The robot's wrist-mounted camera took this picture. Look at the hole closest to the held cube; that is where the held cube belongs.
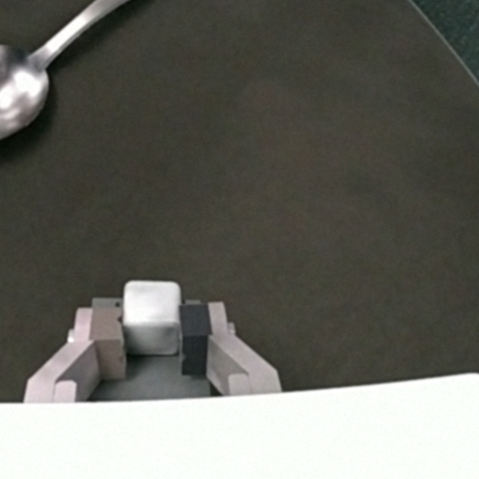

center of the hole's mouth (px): (155, 332)
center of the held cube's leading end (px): (150, 334)
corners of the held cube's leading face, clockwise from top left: (126, 313), (175, 314), (176, 356), (124, 355)
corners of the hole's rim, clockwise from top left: (124, 310), (186, 311), (190, 356), (121, 355)
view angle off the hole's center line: 46 degrees
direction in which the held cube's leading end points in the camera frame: [-0.05, 0.66, 0.75]
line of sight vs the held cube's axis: 37 degrees
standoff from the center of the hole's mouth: 3 mm
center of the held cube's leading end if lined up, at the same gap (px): (156, 326)
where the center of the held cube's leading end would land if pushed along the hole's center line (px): (150, 341)

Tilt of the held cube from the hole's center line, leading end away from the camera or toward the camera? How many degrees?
away, 10 degrees

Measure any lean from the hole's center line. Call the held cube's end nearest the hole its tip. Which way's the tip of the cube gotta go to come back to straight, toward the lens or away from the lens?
Toward

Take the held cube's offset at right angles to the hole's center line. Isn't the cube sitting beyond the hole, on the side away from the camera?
No

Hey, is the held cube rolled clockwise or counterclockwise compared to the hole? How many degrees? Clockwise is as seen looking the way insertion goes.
0 degrees

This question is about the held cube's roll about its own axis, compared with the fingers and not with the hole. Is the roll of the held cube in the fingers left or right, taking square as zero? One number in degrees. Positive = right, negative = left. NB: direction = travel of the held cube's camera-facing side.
-1

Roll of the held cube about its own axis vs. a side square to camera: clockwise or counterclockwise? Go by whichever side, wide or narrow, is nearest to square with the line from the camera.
counterclockwise
